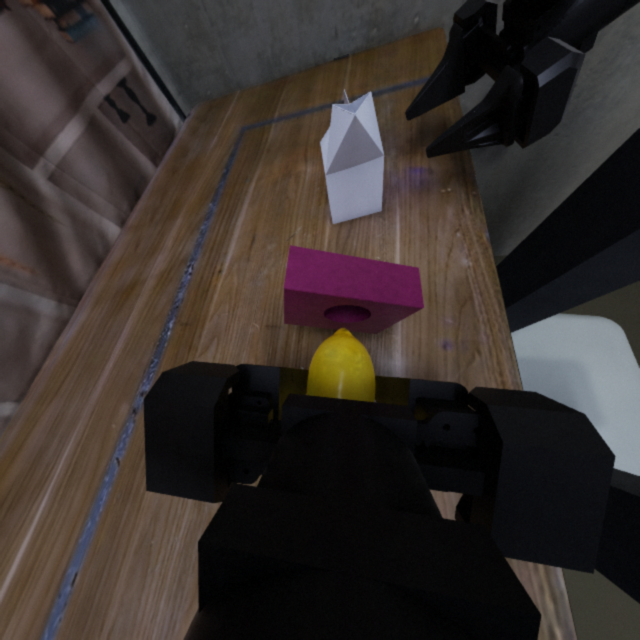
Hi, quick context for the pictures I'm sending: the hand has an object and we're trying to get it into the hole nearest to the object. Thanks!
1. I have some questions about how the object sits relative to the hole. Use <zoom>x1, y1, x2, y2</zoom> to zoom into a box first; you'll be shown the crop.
<zoom>260, 280, 390, 410</zoom>
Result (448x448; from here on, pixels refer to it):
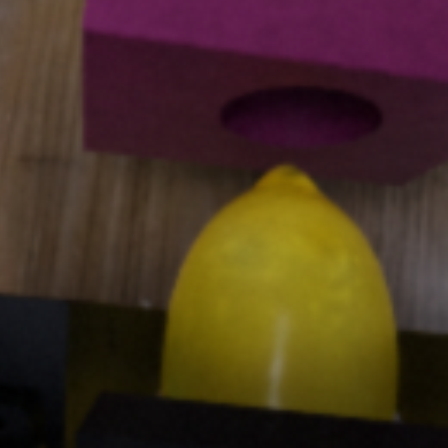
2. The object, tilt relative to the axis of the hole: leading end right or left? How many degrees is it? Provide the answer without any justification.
Right, 1°
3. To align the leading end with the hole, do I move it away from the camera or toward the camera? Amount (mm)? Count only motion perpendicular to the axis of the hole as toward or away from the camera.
Can't tell exactly from this view: somewhere between 10.0 mm toward and 1.0 mm away. A closer look or another angle would help.
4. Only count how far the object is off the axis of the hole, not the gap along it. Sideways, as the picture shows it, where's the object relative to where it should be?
Too far left
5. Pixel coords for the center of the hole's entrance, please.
(299, 120)
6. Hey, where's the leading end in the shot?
(287, 164)
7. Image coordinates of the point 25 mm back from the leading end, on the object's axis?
(282, 256)
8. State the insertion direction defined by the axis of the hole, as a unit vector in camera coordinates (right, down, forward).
[0.06, -0.94, 0.34]
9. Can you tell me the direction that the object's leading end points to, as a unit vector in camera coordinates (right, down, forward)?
[0.08, -0.95, 0.31]
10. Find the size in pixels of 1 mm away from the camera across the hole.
1.3
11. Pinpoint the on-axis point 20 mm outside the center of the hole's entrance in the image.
(298, 190)
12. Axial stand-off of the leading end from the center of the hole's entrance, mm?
11.6 mm
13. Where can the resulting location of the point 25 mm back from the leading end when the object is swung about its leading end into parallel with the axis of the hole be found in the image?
(285, 255)
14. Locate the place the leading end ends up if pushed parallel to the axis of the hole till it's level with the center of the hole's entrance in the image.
(288, 125)
